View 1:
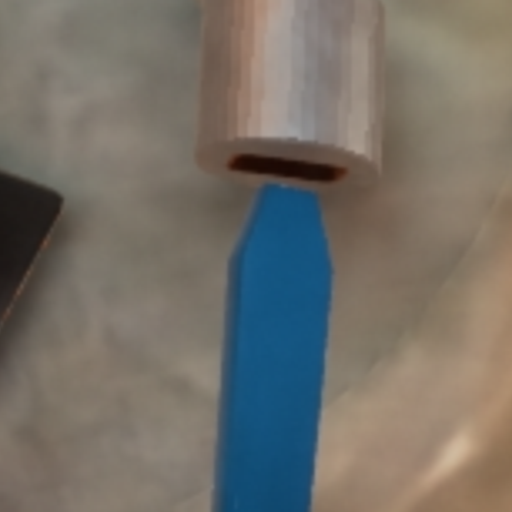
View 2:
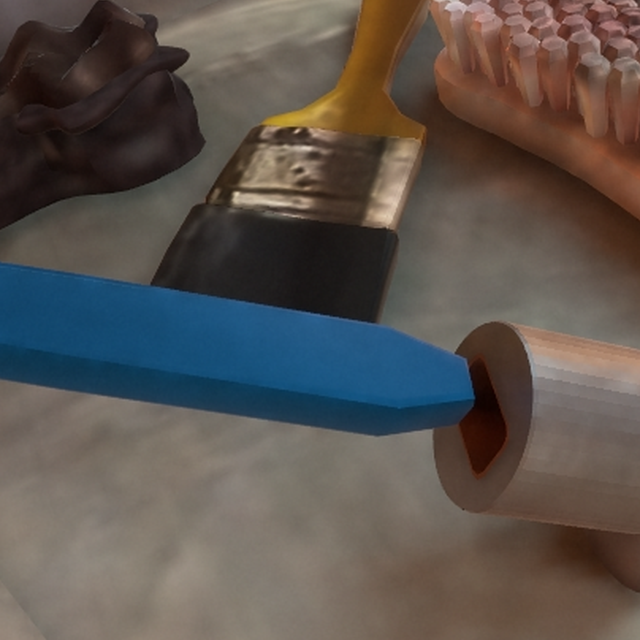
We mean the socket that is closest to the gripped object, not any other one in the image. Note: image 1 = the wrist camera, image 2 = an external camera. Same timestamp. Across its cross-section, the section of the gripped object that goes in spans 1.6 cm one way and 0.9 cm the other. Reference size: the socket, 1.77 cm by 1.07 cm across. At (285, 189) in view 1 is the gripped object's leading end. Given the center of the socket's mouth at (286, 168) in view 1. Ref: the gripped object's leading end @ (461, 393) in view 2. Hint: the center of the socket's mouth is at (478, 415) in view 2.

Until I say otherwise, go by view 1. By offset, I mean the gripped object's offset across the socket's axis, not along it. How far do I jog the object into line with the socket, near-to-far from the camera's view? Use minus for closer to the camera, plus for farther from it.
+3.4 mm

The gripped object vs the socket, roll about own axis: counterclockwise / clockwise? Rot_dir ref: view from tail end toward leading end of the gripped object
clockwise

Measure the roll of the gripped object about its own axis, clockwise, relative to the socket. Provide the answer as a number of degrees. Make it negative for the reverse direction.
8.4

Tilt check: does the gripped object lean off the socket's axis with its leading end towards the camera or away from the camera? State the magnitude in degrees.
1.3° towards
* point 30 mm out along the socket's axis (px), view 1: (275, 344)
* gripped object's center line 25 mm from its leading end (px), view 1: (275, 340)
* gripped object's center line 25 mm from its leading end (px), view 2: (306, 369)
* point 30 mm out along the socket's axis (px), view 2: (298, 384)
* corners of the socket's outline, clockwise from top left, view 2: (480, 351), (510, 436), (476, 481), (450, 395)
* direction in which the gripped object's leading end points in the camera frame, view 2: [0.94, 0.15, 0.30]
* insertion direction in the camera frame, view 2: [0.94, 0.17, 0.31]
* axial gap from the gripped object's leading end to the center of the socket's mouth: 4.6 mm
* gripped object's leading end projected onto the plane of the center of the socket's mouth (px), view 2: (487, 397)
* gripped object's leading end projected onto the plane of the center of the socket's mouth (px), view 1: (287, 162)

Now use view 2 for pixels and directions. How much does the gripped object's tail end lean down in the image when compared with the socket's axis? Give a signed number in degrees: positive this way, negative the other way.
1.1
